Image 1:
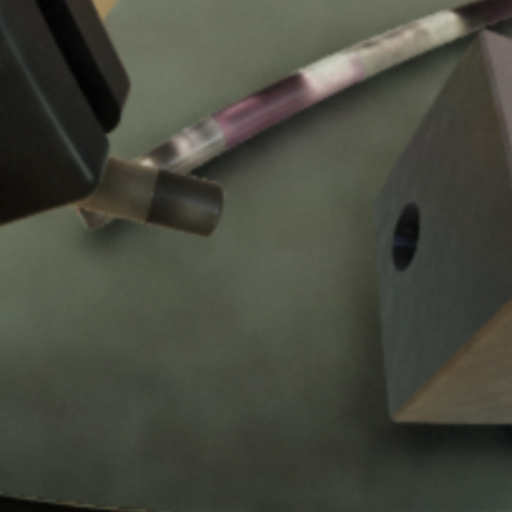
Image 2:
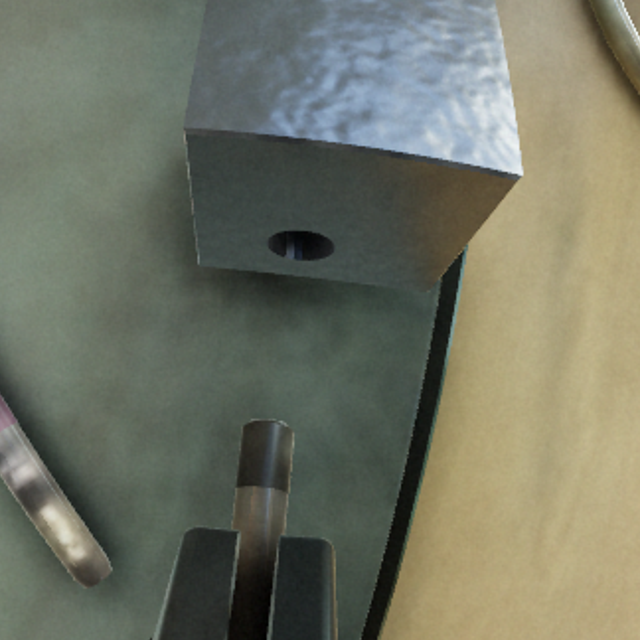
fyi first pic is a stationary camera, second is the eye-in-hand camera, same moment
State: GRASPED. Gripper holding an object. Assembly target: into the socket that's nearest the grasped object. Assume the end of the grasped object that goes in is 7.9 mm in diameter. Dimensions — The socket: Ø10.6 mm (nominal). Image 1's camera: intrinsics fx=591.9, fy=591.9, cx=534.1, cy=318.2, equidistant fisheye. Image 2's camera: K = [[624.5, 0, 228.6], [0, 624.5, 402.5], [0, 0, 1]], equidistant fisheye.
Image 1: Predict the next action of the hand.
Swing the object's rear end 5 deg down in the image and 6 deg away from the camera, pivoting on its leading end. Shift the object 4.9 mm towards the camera. Then push it straight in.
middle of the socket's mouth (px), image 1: x=405, y=236
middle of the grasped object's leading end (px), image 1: x=219, y=212
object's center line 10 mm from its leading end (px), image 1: x=154, y=196
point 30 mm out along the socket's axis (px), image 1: x=204, y=203
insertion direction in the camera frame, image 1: [0.82, 0.11, 0.56]
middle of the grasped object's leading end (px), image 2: x=268, y=424
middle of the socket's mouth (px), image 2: x=301, y=246
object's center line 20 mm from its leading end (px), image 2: x=255, y=558
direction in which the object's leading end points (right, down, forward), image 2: [0.11, -0.94, 0.32]
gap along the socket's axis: 27.5 mm
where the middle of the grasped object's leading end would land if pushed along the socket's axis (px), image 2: x=283, y=256
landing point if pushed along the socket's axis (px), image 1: x=393, y=240

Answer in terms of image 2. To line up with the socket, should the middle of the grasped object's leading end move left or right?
right
